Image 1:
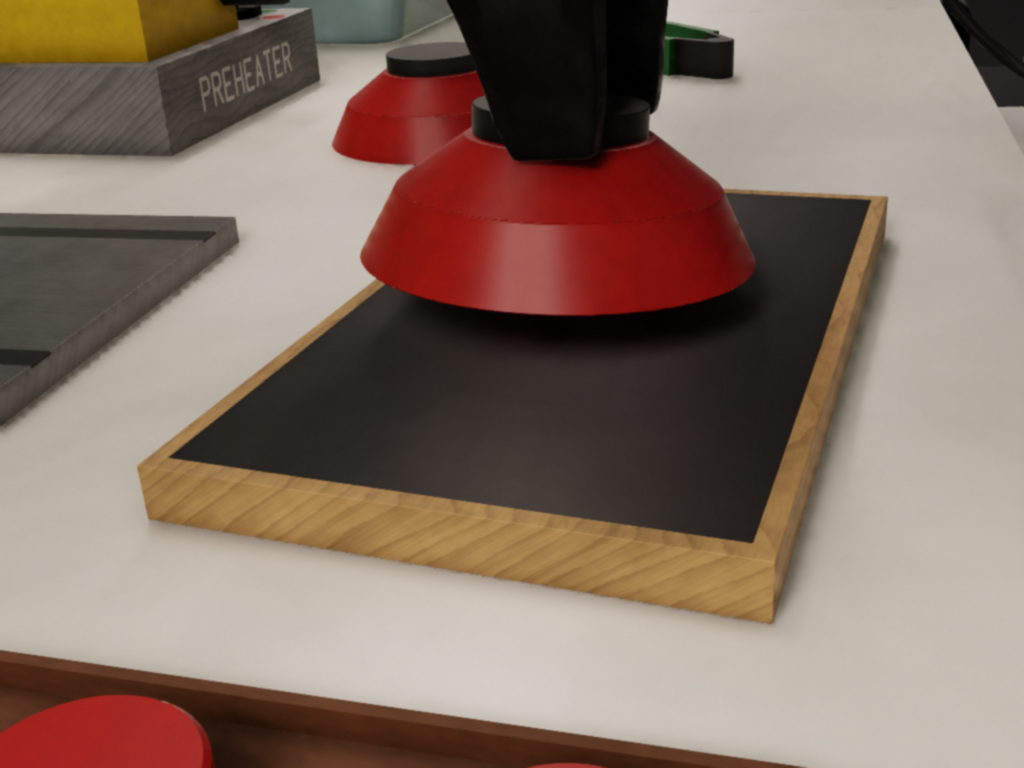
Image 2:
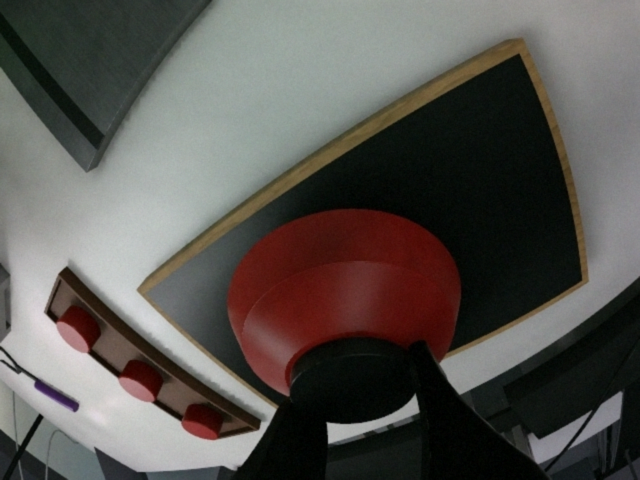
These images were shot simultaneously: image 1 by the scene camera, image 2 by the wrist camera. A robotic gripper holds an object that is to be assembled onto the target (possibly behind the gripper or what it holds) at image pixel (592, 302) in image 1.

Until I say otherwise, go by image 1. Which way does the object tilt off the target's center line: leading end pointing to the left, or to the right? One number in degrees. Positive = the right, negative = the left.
-4

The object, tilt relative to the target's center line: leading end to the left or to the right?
Left

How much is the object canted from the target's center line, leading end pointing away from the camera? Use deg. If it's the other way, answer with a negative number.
-3

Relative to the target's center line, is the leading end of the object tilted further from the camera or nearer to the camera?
Nearer

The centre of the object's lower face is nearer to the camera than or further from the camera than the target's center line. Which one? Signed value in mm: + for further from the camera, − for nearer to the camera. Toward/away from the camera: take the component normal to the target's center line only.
-6.2

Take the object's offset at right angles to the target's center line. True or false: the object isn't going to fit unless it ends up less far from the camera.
False
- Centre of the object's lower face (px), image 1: [556, 252]
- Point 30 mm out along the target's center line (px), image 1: [589, 198]
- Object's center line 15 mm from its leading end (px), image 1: [558, 198]
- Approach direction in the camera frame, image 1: [0.06, 0.90, 0.43]
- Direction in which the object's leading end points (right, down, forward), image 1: [-0.01, 0.93, 0.37]
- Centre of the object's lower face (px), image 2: [346, 319]
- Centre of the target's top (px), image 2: [369, 296]
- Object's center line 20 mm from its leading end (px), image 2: [350, 353]
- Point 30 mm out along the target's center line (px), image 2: [373, 342]
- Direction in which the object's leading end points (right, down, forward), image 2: [-0.01, -0.49, 0.87]
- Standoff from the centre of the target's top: 17.2 mm
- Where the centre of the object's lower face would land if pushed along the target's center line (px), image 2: [347, 294]
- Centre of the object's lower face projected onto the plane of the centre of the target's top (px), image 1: [559, 311]

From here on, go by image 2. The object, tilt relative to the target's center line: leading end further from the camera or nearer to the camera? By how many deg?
0°

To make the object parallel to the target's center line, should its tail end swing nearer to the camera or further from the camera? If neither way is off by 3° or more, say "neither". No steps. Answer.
neither
